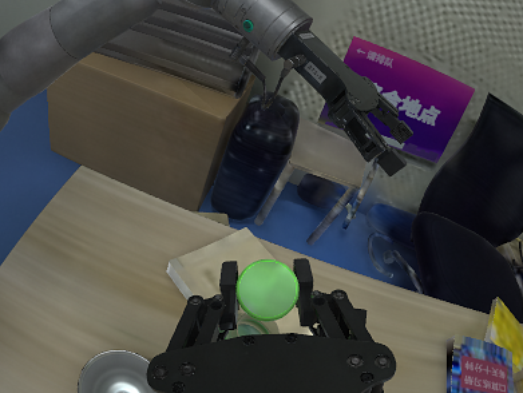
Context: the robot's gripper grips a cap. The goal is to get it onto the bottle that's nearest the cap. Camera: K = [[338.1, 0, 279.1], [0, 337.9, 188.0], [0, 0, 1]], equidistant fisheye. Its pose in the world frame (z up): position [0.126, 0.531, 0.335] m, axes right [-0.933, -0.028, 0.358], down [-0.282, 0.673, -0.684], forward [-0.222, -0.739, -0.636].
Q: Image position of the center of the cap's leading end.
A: (266, 292)

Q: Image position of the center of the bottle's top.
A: (257, 330)

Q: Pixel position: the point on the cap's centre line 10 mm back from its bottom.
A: (266, 290)

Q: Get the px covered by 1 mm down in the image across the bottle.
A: 1.7

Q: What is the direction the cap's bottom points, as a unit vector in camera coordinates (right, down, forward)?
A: [-0.03, 0.41, 0.91]

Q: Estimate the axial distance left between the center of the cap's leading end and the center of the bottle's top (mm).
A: 17.4

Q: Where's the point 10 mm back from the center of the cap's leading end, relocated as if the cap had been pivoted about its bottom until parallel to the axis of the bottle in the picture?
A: (273, 283)

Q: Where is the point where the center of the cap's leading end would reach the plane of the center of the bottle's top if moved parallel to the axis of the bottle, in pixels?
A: (256, 306)

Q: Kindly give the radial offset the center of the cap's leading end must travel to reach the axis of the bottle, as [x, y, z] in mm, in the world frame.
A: [-1.5, 14.5, 0.0]

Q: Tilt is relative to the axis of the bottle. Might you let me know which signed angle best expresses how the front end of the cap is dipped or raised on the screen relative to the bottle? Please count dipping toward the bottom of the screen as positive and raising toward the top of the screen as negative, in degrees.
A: -23°

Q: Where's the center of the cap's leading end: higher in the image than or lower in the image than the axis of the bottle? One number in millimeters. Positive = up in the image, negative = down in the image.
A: 14.6

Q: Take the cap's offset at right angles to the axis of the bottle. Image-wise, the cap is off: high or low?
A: High

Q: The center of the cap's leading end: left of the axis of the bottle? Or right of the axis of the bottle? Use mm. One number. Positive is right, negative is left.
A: -1.1

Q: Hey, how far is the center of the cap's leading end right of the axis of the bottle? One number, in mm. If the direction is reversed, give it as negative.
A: -1.1

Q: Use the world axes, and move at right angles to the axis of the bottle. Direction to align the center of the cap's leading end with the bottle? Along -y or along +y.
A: +y

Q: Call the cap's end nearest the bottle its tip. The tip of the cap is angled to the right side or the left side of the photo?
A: It is angled to the right side.

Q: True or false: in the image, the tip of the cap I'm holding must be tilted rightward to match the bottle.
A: False
